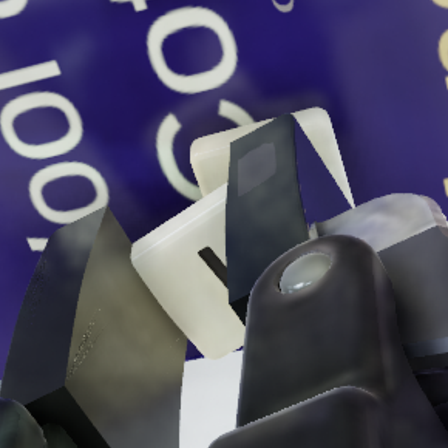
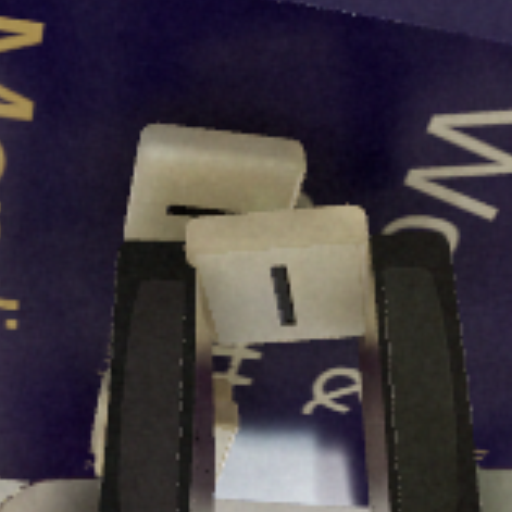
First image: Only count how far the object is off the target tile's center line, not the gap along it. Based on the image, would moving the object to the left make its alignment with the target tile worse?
Yes

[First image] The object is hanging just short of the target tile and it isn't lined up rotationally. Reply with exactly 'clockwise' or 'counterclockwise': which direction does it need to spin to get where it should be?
clockwise

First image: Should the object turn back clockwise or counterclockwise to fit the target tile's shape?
clockwise

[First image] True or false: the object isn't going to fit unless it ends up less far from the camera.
True

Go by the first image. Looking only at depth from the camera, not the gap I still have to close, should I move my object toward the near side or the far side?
Toward the near side.

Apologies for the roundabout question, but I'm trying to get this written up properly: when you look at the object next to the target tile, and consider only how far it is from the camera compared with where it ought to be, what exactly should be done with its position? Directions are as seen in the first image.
Move it closer to the camera

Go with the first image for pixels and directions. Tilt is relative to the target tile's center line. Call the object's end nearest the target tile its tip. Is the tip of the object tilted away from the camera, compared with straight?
Yes

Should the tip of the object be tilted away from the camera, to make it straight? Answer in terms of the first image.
No
